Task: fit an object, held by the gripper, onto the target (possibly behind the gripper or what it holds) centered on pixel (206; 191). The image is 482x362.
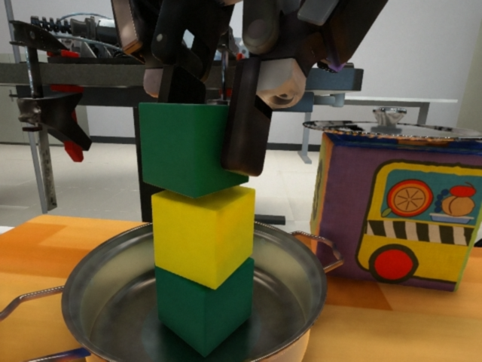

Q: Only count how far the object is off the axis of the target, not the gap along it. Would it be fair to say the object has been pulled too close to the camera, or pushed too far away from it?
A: pushed
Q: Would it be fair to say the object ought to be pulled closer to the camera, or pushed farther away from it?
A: pulled
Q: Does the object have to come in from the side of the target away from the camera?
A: Yes
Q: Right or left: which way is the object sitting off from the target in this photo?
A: left
